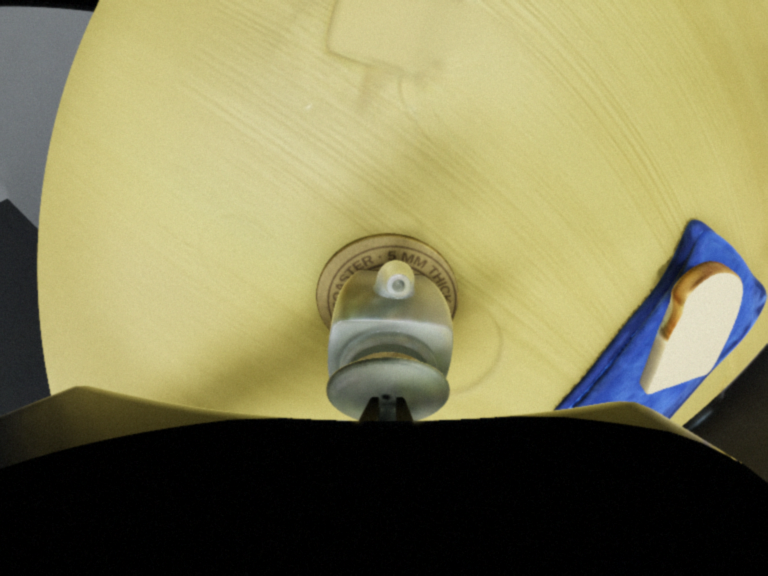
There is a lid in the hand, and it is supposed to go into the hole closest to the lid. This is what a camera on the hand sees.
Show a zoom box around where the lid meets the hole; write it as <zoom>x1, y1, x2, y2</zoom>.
<zoom>320, 300, 470, 450</zoom>
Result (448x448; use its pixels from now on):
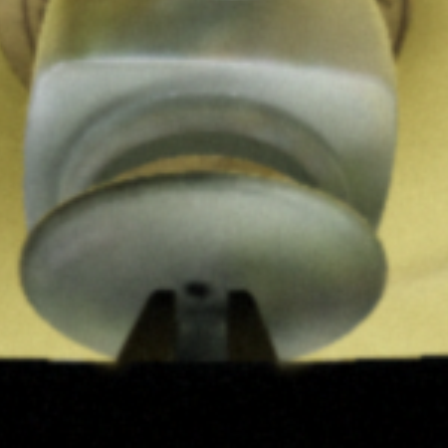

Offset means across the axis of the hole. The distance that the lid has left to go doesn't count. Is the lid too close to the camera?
Yes.

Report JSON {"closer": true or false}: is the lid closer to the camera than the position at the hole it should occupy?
{"closer": true}

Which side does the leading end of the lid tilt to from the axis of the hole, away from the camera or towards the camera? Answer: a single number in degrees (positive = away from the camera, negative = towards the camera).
-10

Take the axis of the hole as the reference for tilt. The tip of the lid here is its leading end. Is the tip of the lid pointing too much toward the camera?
Yes
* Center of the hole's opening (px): (205,227)
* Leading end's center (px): (203,224)
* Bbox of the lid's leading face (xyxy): [87, 153, 320, 284]
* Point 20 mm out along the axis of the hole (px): (205,320)
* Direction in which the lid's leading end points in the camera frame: [0.02, -0.66, 0.75]
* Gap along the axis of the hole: 5.9 mm
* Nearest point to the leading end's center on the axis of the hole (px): (205,253)
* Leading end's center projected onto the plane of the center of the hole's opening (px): (203,198)
